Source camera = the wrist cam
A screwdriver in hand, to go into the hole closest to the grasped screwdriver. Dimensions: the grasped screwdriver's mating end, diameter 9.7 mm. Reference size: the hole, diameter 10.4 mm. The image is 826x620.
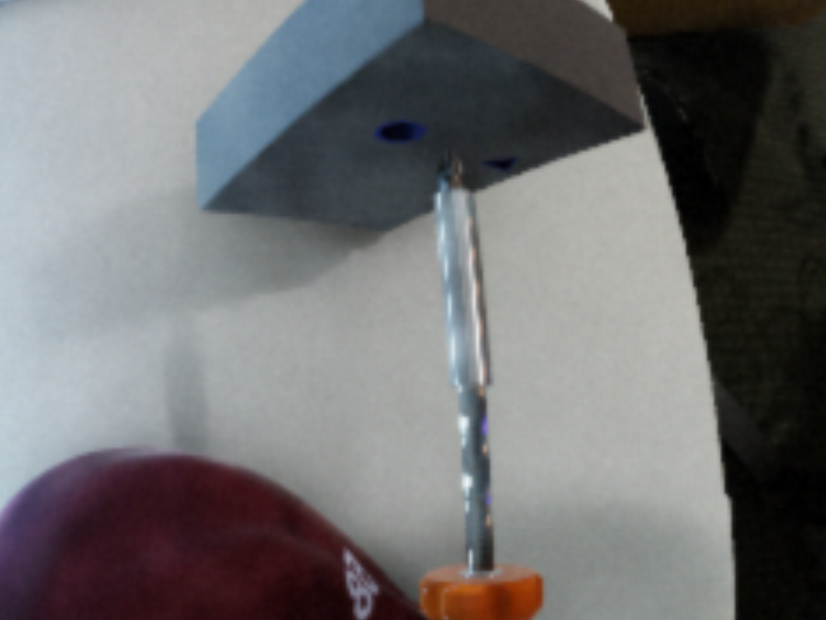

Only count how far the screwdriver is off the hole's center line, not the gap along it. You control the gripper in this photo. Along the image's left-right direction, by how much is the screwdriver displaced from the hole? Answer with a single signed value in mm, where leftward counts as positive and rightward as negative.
-10.8 mm
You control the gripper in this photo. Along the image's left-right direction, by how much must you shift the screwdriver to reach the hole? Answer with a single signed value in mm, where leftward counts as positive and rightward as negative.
+10.8 mm
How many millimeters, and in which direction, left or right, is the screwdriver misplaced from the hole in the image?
10.8 mm, right
